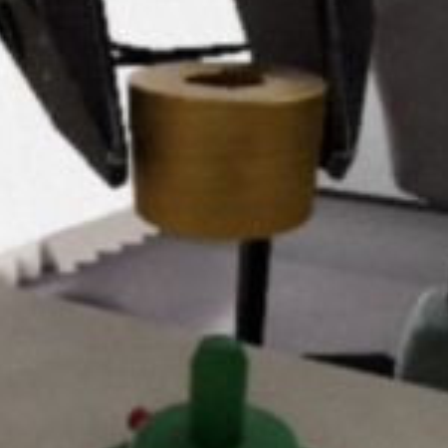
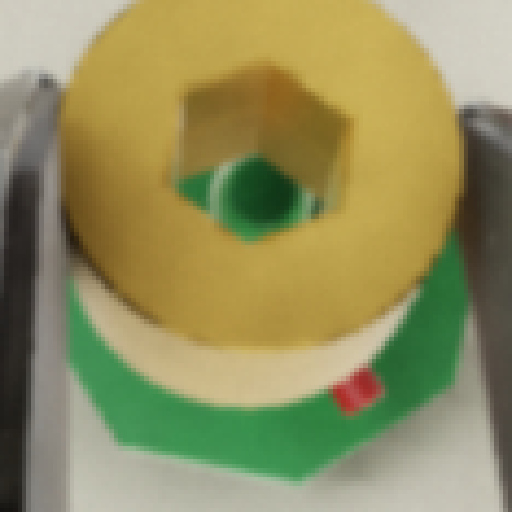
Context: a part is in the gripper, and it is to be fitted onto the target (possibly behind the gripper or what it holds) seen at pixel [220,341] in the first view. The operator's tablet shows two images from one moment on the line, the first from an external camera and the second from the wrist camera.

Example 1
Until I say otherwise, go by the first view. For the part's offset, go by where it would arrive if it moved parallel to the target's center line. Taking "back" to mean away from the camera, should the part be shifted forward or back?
forward

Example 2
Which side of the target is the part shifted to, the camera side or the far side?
The far side, 7.3 mm.

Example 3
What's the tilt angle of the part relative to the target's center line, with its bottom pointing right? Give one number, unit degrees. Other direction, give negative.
+1

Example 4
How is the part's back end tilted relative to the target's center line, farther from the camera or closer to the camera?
closer

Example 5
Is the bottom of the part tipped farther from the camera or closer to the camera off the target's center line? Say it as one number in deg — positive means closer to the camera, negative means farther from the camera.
-7

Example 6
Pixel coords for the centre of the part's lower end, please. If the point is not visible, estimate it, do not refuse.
(223, 205)

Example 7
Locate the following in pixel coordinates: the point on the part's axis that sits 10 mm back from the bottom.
(225, 134)

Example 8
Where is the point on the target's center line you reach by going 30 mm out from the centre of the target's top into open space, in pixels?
(230, 125)

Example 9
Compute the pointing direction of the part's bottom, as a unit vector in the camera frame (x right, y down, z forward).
[-0.03, 0.81, 0.58]

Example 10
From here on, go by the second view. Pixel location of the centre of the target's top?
(261, 191)

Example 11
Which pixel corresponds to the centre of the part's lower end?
(244, 232)

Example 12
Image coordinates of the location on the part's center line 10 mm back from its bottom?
(253, 186)

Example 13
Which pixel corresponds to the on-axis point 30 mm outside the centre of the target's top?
(267, 93)

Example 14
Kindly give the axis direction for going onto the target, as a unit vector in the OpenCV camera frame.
[0.09, 0.25, 0.97]

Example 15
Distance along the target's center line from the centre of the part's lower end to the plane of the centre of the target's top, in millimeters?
18.2 mm

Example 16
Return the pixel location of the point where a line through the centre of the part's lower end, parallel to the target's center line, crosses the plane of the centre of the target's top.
(244, 274)

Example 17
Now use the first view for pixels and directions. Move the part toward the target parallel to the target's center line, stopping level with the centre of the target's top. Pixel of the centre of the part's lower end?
(218, 322)

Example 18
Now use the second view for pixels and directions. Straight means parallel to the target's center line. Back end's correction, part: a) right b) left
b

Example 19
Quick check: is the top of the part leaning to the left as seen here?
No.

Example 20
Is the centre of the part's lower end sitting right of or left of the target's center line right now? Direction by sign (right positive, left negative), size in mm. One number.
-1.6
